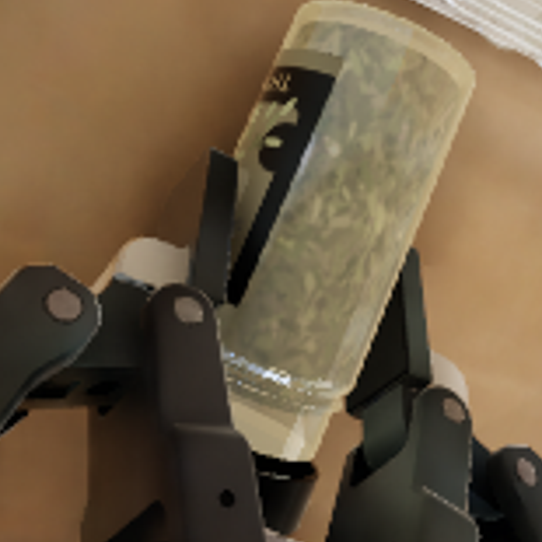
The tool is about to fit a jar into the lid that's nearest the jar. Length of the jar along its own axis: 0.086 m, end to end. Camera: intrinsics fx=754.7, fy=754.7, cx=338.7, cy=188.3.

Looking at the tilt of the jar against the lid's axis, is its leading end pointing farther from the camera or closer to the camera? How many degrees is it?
1° farther
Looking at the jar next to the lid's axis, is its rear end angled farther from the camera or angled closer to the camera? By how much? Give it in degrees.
1° closer
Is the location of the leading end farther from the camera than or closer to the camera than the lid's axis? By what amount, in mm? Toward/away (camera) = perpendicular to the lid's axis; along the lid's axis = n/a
Unclear from this view: somewhere between 16.0 mm closer and 1.0 mm closer. I'd look again from closer, or from another side.
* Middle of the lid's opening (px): (221, 432)
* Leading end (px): (230, 418)
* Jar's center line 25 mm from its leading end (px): (278, 305)
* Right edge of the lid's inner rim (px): (315, 470)
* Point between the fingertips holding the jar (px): (295, 219)
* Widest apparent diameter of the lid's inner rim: 201 px
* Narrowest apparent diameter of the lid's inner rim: 43 px
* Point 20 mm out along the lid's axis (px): (257, 342)
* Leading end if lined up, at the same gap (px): (228, 414)
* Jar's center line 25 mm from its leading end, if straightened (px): (276, 304)
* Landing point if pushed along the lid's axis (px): (222, 437)
